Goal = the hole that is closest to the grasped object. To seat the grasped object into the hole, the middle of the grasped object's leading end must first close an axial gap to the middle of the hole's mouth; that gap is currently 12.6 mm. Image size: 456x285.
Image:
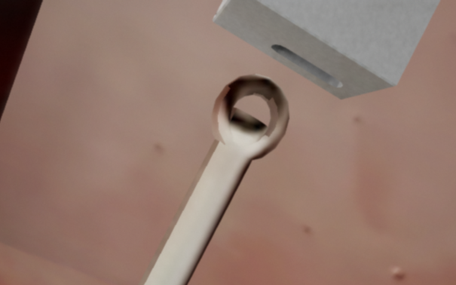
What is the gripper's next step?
Shift the grasped object 9 mm to the right and 10 mm away from the viewer. Then push it straight in.
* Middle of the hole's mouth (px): (307, 66)
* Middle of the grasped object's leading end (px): (270, 78)
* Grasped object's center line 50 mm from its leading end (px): (200, 209)
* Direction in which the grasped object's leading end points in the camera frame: [0.47, -0.88, 0.05]
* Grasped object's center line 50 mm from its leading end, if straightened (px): (201, 210)
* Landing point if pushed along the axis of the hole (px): (288, 45)
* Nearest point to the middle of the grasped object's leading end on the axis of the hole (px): (291, 97)
